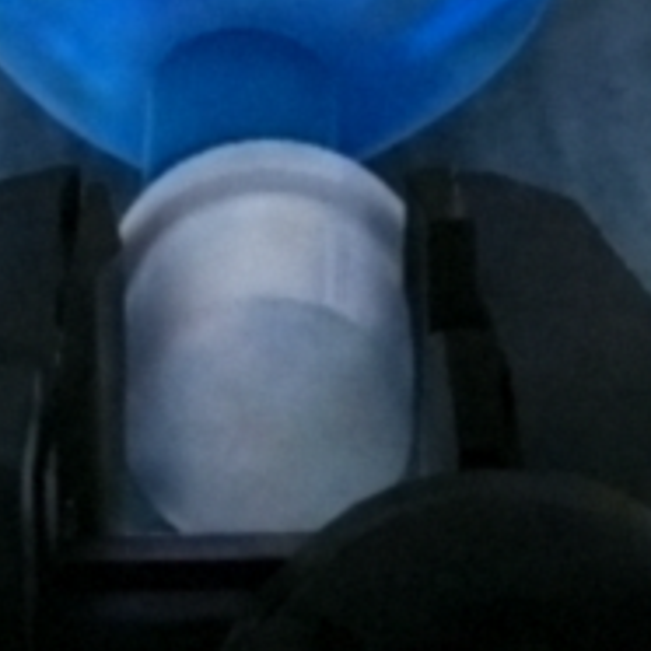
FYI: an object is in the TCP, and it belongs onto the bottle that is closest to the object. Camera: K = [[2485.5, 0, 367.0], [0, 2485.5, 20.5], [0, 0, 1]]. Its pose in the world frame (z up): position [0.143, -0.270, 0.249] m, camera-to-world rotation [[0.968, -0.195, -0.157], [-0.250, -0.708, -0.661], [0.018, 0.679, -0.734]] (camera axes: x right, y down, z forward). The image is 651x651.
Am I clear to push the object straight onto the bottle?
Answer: Not yet. Swing the object's back end 25° further from the camera, pivoting on its leading end. Shift the object 2 mm to the left and 2 mm nearer to the camera. Then guide it straight on.
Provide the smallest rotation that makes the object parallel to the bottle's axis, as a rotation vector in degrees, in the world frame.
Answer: [24, -7, 0]
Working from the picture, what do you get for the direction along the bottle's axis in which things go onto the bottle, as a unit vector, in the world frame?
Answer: [0.00, 0.00, -1.00]
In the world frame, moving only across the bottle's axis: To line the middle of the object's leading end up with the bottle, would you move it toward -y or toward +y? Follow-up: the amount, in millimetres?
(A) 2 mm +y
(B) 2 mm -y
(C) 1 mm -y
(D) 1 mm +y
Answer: A
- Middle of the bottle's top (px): [239, 204]
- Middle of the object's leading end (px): [268, 292]
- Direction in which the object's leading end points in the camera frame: [-0.03, -0.30, 0.95]
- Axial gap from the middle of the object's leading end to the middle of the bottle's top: 8 mm
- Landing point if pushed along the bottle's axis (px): [269, 218]
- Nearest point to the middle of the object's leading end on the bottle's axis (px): [237, 278]
